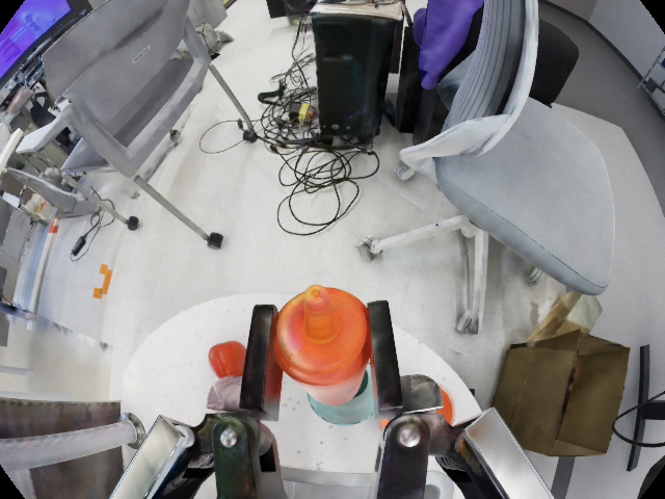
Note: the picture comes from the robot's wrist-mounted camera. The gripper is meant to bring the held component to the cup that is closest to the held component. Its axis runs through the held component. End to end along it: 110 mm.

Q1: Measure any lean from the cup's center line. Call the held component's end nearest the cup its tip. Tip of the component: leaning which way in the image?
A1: Left
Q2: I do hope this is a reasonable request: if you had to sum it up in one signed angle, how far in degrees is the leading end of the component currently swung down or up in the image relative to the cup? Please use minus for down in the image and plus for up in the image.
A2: -12°
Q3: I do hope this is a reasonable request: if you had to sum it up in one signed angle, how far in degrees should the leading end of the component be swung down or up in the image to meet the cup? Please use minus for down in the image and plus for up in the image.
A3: +12°
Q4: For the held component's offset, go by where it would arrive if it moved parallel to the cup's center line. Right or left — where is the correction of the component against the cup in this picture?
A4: Right
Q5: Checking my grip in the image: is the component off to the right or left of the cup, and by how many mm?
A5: Left, 7.2 mm
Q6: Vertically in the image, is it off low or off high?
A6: High
